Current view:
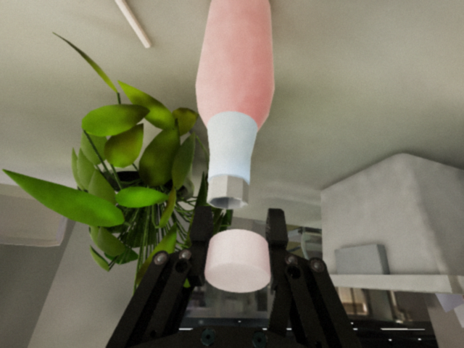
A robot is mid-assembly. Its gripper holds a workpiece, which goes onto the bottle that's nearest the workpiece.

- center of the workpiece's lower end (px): [238, 247]
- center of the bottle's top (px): [227, 203]
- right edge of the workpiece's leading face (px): [268, 249]
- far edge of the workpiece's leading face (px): [236, 262]
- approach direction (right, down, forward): [0.05, -0.90, 0.44]
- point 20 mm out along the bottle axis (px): [225, 237]
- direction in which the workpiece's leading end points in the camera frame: [0.06, -0.64, 0.77]
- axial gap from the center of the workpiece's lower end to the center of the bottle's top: 25.6 mm
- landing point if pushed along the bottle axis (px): [240, 198]

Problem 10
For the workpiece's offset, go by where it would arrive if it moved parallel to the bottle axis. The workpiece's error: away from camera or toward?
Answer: Toward the camera.

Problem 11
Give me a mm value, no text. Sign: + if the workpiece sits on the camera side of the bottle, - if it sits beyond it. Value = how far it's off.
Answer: 9.1

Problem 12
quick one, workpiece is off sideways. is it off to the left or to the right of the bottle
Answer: to the right

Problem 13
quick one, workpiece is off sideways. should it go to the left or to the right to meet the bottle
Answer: to the left

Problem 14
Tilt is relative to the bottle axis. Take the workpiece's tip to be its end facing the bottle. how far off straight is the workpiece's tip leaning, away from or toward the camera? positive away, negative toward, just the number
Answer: +24°

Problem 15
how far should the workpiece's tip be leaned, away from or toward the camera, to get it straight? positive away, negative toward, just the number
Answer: -24°
